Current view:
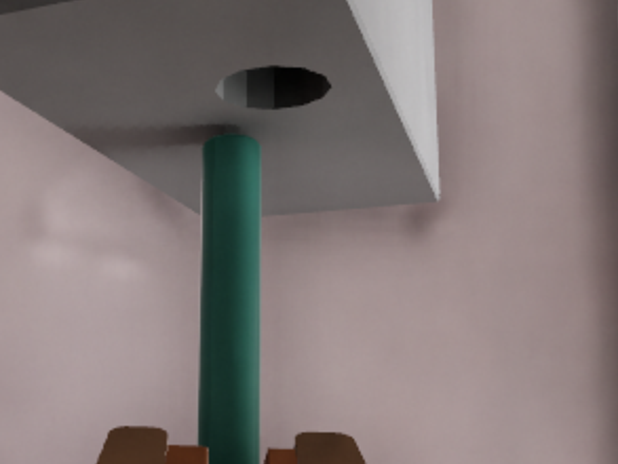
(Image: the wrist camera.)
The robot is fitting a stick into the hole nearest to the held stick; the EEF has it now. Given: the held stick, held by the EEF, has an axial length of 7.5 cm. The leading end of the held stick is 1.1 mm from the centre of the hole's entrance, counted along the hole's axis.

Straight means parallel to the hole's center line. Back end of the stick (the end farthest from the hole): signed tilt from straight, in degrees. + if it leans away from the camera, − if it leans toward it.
-4°
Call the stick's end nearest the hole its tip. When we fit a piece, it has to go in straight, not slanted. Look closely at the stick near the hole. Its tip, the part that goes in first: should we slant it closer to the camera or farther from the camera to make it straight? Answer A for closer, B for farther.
A
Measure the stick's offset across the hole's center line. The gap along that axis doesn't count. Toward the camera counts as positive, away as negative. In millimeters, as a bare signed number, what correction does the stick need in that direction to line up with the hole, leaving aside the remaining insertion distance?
9
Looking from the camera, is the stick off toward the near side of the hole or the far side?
Far side
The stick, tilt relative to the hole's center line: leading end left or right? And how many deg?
right, 1°
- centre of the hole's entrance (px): [272, 89]
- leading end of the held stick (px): [231, 143]
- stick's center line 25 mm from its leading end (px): [228, 440]
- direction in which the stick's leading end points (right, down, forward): [0.02, -0.98, 0.22]
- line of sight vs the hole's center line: 69°
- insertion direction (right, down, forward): [0.01, -0.99, 0.16]
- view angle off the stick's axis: 68°
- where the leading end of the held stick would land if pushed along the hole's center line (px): [231, 131]
